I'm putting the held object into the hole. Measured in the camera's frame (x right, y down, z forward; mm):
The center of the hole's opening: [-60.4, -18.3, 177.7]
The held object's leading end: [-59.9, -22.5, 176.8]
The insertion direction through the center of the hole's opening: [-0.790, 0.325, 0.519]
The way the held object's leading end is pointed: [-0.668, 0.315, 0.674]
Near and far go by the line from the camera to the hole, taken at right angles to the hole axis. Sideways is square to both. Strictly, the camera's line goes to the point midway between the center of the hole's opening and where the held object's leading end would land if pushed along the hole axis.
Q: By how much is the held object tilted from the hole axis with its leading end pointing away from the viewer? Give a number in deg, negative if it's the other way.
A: 10
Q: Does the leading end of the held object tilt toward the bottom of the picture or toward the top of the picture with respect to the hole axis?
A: down
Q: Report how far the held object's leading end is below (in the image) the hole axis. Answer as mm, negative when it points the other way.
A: -3.4
